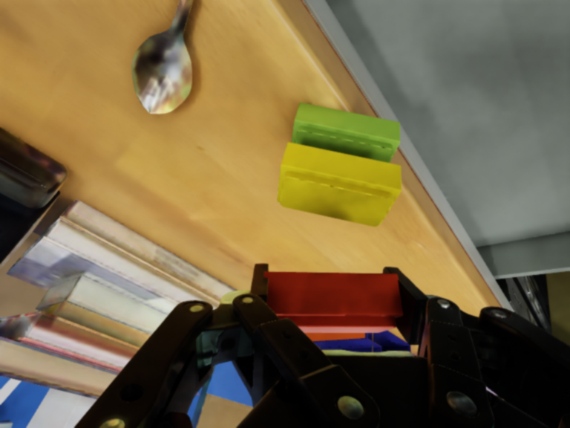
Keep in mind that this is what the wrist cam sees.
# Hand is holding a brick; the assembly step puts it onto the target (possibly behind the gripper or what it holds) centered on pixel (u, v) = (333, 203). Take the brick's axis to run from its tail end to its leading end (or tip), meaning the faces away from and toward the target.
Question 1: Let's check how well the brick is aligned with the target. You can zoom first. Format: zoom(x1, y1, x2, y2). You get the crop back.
zoom(230, 120, 470, 360)
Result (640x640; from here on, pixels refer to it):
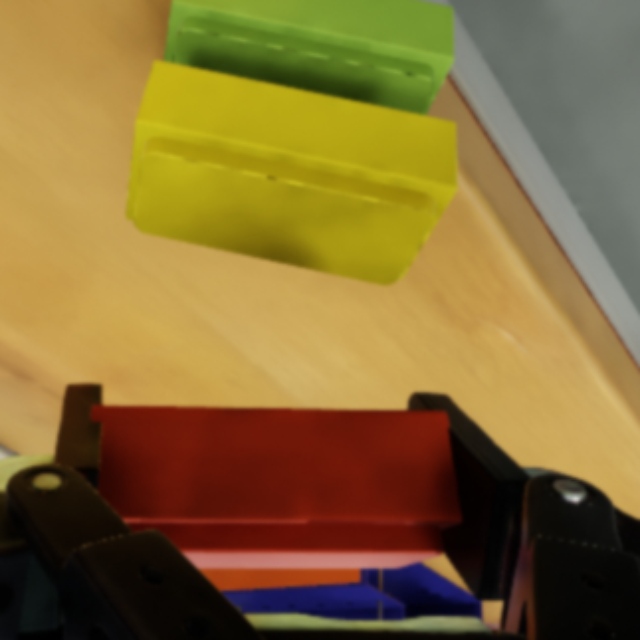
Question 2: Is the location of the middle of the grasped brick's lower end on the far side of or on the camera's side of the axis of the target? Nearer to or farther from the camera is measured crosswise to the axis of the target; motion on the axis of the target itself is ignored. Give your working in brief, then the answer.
Leading end at [255, 430], target at [275, 223]
Gap along the axis ≈ 38.9 mm
Pushed straight on, it lands at [277, 269]
Its miss has a component of 44.7 px away from the camera
Scale that way ≈ 2.86 px/mm
Offset = 44.7 / 2.86 = 15.6 mm
=> far side
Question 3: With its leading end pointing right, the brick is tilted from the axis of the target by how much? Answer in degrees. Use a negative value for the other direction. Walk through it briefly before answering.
Leading end at [255, 430]
20 mm back along its center line: [262, 538]
If it were straight, that would be at [241, 532]
The difference has a component of 22.0 px right
At about 5.62 px/mm, that's 22.0 / 5.62 = 3.9 mm
Its tail end leans asin(3.9 / 20) = 11° that way, so its leading end points left
=> -11
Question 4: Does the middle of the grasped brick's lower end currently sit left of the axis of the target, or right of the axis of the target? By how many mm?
1.8 mm right
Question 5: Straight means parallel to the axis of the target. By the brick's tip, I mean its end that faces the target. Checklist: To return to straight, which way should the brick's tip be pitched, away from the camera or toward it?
The tip should be pitched 11° away from the camera.
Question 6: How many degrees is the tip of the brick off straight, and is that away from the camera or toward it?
11°, toward the camera
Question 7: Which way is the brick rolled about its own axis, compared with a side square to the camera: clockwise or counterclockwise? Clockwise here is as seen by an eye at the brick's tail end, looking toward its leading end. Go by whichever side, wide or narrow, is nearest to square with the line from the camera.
clockwise
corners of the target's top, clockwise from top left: [141, 149], [441, 213], [394, 289], [131, 232]
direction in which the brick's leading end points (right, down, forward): [0.00, -0.89, 0.45]
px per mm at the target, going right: 4.9
